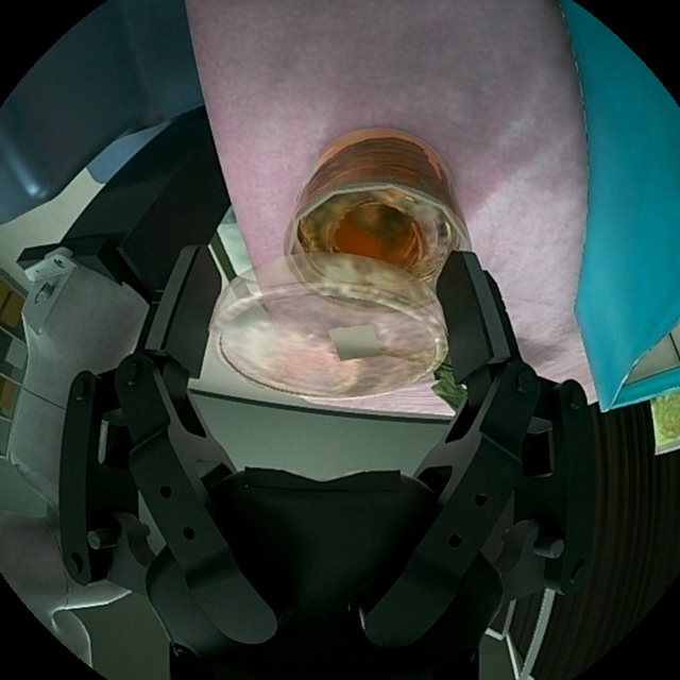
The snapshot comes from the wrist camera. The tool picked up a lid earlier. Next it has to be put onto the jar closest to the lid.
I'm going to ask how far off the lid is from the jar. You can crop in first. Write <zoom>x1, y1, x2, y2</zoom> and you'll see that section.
<zoom>190, 70, 610, 490</zoom>
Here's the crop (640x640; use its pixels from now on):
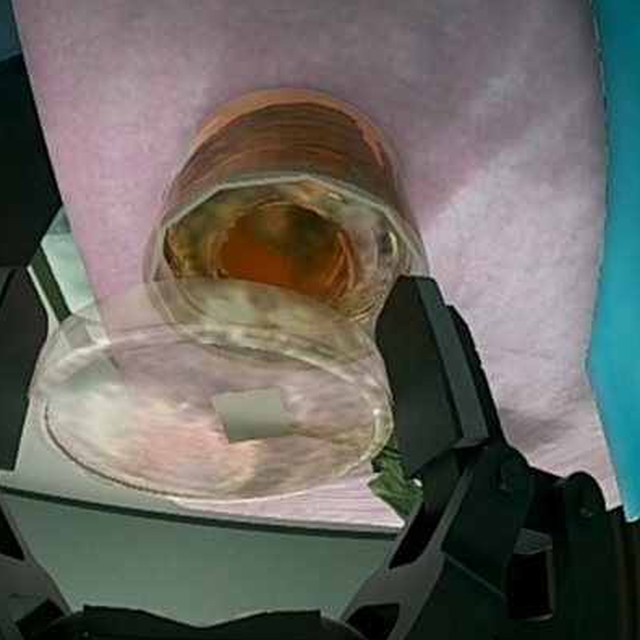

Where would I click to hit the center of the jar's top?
[285, 291]

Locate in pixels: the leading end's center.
[210, 408]

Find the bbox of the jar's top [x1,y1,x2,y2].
[150, 175, 421, 365]

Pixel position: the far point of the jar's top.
[271, 364]

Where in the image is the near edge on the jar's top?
[305, 176]

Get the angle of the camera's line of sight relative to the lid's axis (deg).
59.7

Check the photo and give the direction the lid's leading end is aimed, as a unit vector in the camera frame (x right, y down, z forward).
[0.01, -0.87, 0.50]

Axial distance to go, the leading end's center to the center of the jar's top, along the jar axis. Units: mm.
38.2 mm

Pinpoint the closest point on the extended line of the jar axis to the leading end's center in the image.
[279, 408]

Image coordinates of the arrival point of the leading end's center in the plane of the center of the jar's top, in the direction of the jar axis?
[227, 294]

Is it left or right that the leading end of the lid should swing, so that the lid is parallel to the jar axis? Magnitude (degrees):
5.7° right

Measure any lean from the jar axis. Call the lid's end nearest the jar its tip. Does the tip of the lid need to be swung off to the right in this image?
Yes.

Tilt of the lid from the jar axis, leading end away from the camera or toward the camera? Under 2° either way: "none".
away

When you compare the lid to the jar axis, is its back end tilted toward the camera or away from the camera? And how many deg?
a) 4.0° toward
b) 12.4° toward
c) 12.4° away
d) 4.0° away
a

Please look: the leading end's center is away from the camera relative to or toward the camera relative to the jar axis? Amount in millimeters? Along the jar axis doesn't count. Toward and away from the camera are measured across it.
4.1 mm away

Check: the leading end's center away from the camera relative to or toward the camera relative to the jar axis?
away
